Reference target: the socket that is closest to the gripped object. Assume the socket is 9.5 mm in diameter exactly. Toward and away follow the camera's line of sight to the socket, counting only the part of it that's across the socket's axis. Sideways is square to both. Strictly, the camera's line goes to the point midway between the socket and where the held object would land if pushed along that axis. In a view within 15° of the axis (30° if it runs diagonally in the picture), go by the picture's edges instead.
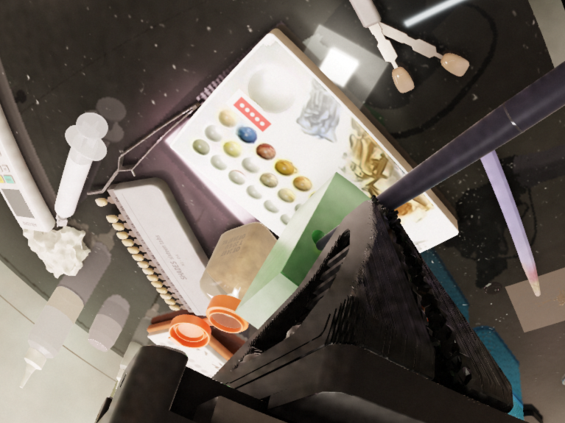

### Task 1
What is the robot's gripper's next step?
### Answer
Tilt the gripped object's back end 4 degrees toward the top of the picture and 8 degrees away from the viewer, pivoting on its leading end. Move the gripped object 1.9 mm toward the top of the picture and 4.8 mm away from the viewer. Then push it straight in.
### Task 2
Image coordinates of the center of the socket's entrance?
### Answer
(320, 239)
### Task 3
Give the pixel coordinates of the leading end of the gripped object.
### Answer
(319, 246)
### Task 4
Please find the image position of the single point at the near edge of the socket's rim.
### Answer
(315, 244)
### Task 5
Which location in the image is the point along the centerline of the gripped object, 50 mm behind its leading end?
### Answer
(402, 191)
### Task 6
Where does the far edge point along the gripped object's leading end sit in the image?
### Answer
(322, 244)
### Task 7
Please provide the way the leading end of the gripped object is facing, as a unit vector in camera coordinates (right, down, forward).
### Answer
[-0.58, 0.39, 0.72]
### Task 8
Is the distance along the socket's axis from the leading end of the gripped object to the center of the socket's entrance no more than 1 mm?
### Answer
yes
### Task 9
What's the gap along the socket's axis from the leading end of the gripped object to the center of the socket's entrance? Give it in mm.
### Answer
0.6 mm
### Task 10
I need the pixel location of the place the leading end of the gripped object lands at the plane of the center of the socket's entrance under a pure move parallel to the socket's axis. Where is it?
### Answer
(318, 247)
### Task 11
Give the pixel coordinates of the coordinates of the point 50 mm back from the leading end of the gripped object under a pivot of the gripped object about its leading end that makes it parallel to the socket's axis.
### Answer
(403, 176)
